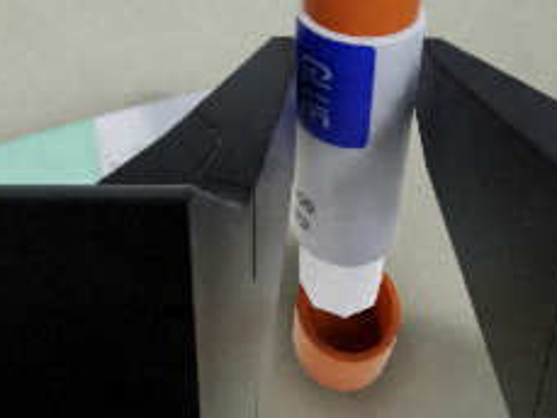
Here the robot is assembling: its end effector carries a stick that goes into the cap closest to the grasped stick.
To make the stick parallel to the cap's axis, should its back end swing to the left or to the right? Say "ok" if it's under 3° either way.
right
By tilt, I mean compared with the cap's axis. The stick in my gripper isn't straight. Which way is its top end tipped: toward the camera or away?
Away from the camera.
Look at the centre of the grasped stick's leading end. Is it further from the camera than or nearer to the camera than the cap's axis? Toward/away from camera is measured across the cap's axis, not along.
further
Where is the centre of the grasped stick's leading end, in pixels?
x=340, y=278
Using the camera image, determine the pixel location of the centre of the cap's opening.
x=348, y=304
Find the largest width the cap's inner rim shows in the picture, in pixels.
97 px
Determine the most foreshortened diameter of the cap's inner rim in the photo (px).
87 px
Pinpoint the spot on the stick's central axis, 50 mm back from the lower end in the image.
x=354, y=82
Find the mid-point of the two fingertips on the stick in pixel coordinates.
x=345, y=66
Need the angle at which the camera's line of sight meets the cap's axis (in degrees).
22°
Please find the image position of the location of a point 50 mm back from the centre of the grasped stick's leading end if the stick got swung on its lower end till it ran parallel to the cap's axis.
x=367, y=140
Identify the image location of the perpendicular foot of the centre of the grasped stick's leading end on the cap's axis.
x=350, y=297
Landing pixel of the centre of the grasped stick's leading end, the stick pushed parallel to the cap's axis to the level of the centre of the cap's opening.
x=339, y=285
